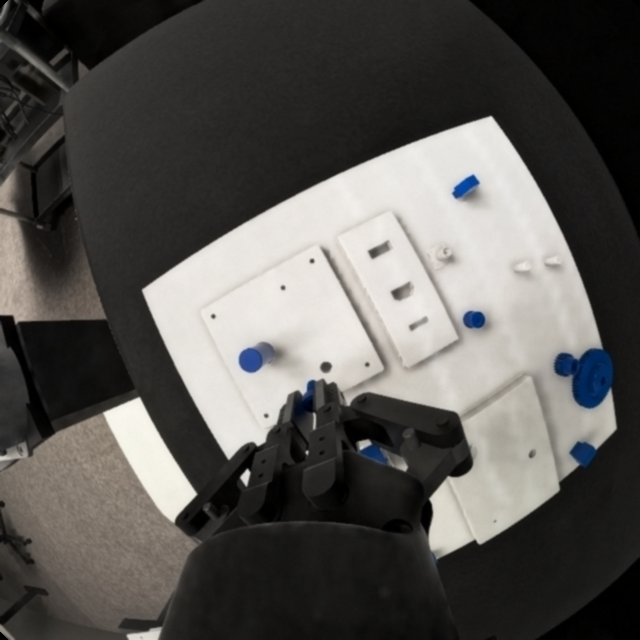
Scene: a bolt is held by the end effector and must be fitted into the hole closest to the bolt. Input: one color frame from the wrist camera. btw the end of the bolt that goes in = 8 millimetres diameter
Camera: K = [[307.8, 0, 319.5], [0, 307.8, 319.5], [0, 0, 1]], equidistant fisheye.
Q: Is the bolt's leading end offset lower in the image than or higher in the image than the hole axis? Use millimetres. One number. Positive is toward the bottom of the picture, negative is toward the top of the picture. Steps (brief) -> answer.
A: Leading end at (312, 384), hole at (326, 367)
Gap along the axis ≈ 24.9 mm
Pushed straight in, it lands at (315, 377)
Its miss has a component of 10.3 px toward the bottom of the picture
Scale that way ≈ 1.27 px/mm
Offset = 10.3 / 1.27 = 8.1 mm
Answer: 8.1
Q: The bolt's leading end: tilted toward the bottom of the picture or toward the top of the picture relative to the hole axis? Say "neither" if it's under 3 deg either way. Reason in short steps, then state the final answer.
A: Leading end at (312, 384)
20 mm back along its center line: (312, 398)
If it were straight, that would be at (310, 391)
The difference has a component of 6.4 px toward the bottom of the picture
At about 1.52 px/mm, that's 6.4 / 1.52 = 4.2 mm
Its back end leans asin(4.2 / 20) = 12° that way, so its leading end points toward the top of the picture
Answer: Up
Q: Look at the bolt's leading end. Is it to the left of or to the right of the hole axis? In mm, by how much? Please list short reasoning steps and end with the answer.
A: Leading end at (312, 384), hole at (326, 367)
Gap along the axis ≈ 24.9 mm
Pushed straight in, it lands at (315, 377)
Its miss has a component of 11.2 px left
Scale that way ≈ 1.3 px/mm
Offset = 11.2 / 1.3 = 8.6 mm
Answer: 8.6 mm left
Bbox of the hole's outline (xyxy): [320, 361, 332, 373]
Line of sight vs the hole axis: 10 deg
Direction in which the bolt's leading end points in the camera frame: [-0.02, -0.23, 0.97]
